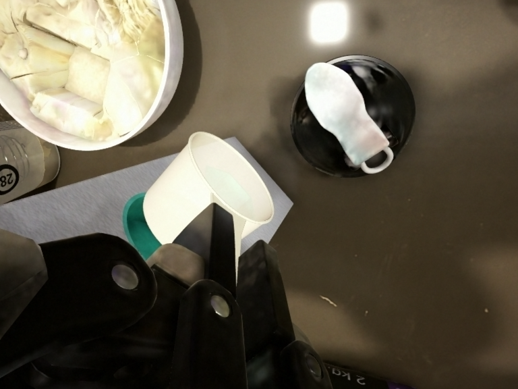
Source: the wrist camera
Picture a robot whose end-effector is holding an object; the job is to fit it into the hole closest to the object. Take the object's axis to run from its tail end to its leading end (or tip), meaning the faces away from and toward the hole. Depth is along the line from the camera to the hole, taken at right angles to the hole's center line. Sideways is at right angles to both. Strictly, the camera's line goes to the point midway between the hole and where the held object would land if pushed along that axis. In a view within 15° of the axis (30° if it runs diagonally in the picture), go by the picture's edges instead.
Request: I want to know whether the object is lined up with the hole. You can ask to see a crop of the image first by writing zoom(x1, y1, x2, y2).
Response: zoom(80, 140, 250, 310)
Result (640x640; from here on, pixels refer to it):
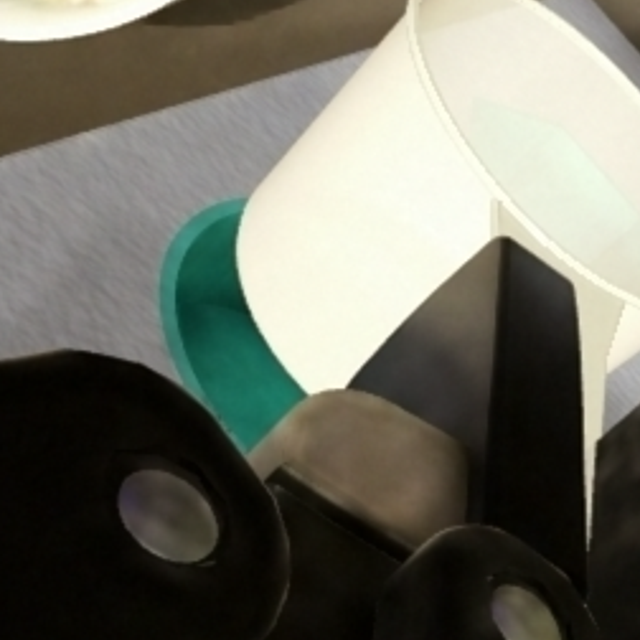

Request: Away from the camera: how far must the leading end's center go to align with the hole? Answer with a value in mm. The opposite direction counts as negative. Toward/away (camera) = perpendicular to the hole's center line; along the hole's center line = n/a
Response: -1.9

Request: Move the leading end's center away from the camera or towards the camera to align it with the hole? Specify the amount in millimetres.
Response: 1.9 mm towards

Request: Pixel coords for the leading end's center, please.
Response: [384, 317]

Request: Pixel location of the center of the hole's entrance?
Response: [346, 356]

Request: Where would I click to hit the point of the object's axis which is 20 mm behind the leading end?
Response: [488, 222]

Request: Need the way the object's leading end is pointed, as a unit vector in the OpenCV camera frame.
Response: [-0.71, 0.60, 0.37]

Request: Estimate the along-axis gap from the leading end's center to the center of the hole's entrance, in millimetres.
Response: 6.8

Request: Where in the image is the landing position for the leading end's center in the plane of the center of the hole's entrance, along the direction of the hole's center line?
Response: [351, 348]

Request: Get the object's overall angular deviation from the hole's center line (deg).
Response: 1
